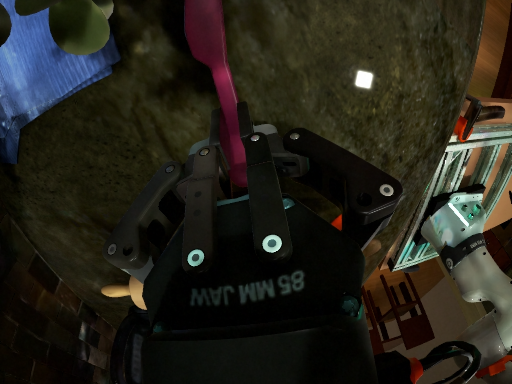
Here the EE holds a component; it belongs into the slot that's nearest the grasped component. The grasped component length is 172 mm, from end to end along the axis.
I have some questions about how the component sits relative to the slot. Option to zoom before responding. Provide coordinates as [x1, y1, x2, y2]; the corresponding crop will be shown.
[170, 90, 300, 220]
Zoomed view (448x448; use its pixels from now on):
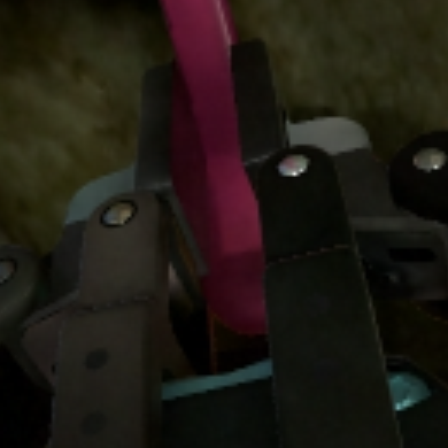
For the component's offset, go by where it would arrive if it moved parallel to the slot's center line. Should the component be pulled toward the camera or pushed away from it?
pulled
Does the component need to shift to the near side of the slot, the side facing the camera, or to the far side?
near
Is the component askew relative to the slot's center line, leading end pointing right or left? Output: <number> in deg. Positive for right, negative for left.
1
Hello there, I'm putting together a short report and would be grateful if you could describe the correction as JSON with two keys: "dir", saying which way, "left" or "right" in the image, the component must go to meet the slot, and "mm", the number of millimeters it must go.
{"dir": "left", "mm": 10}
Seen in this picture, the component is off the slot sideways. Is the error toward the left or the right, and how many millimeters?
Toward the right, 10 mm
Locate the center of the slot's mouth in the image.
[229, 365]
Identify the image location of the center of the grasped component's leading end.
[265, 332]
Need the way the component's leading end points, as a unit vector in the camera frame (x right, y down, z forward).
[0.16, 0.74, 0.65]
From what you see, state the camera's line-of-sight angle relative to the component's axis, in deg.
51
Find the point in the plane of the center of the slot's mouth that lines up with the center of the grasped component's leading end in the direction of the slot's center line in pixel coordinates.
[268, 344]
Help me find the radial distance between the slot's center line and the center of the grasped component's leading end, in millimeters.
11
